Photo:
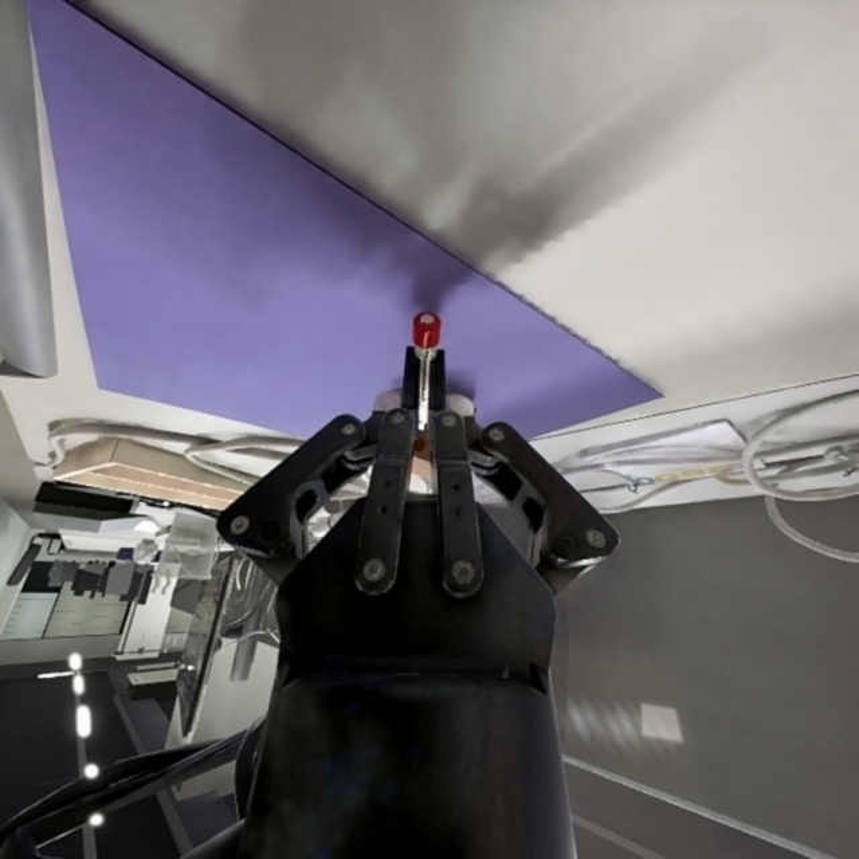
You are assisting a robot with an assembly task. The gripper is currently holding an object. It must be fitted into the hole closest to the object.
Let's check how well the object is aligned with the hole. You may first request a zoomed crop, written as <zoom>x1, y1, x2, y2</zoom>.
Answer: <zoom>350, 340, 490, 480</zoom>
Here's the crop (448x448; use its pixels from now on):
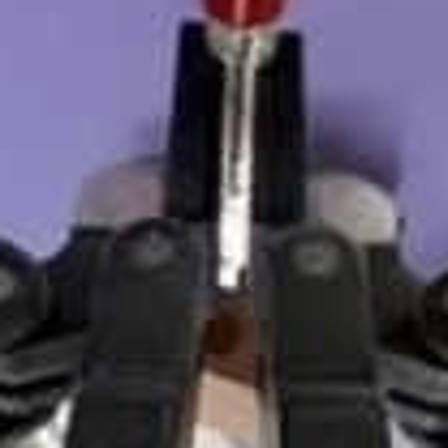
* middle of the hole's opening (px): (219, 333)
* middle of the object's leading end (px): (228, 283)
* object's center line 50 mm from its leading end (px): (238, 100)
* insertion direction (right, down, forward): [-0.15, 0.37, 0.92]
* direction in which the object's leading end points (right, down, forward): [-0.05, 0.55, 0.83]
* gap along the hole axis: 27 mm
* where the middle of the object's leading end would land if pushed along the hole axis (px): (212, 332)
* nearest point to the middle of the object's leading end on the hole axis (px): (237, 285)
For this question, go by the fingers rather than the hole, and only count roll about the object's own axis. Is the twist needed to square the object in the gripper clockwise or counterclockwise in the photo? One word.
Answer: counterclockwise
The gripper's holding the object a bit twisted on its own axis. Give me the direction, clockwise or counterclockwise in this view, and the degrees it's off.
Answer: Clockwise, 17°
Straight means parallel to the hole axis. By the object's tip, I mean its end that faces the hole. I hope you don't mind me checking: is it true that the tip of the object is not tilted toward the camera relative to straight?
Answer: No
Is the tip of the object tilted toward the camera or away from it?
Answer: toward
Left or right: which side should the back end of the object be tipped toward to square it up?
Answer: Right
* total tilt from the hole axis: 13°
